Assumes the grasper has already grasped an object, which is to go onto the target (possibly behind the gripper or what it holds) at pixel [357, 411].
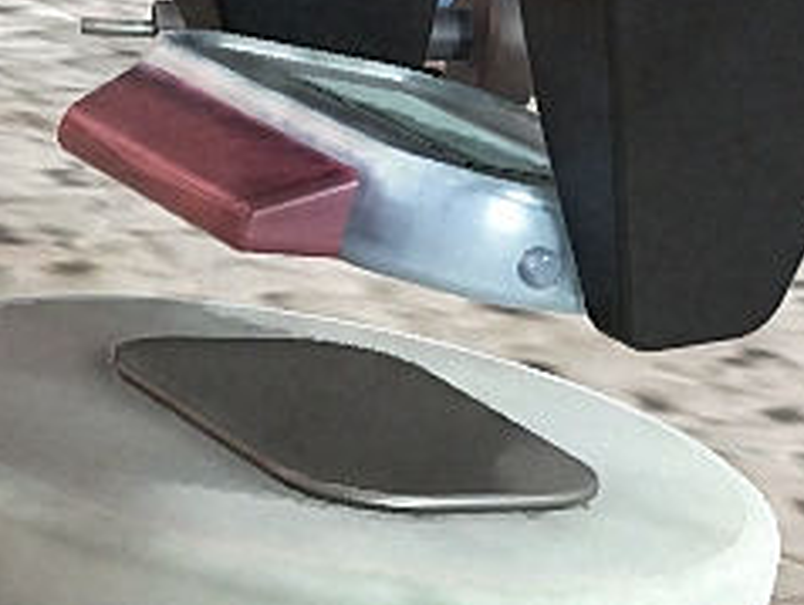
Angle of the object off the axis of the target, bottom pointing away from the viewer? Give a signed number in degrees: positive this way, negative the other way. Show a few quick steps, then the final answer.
If it were straight, the object would be seen about 77° from end-on
It's seen about 80° from end-on
Its top leans 80 - 77 = 3° away from the viewer, so its bottom points toward the viewer
Answer: -3
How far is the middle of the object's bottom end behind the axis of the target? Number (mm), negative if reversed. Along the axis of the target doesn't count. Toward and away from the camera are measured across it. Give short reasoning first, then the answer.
Bottom at (416, 239), target at (357, 411)
Gap along the axis ≈ 12.3 mm
Pushed straight on, it lands at (379, 431)
Its miss has a component of 14.7 px toward the viewer
Scale that way ≈ 4.5 px/mm
Offset = 14.7 / 4.5 = 3.3 mm
Answer: -3.3
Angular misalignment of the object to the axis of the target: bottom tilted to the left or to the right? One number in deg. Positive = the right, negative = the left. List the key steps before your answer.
Bottom at (416, 239)
10 mm back along its center line: (459, 80)
If it were straight, that would be at (448, 78)
The difference has a component of 11.4 px to the right
At about 17.2 px/mm, that's 11.4 / 17.2 = 0.7 mm
Its top leans asin(0.7 / 10) = 4° that way, so its bottom points to the left
Answer: -4
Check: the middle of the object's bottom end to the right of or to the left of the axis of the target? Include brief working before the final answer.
Bottom at (416, 239), target at (357, 411)
Gap along the axis ≈ 12.3 mm
Pushed straight on, it lands at (379, 431)
Its miss has a component of 25.5 px to the right
Scale that way ≈ 16.61 px/mm
Offset = 25.5 / 16.61 = 1.5 mm
Answer: Right
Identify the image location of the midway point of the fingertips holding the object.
(458, 235)
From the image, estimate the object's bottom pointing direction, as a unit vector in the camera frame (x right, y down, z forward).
[-0.30, 0.93, 0.21]
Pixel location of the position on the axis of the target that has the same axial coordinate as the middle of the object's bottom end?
(393, 222)
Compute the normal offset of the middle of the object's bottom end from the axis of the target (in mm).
3.6 mm
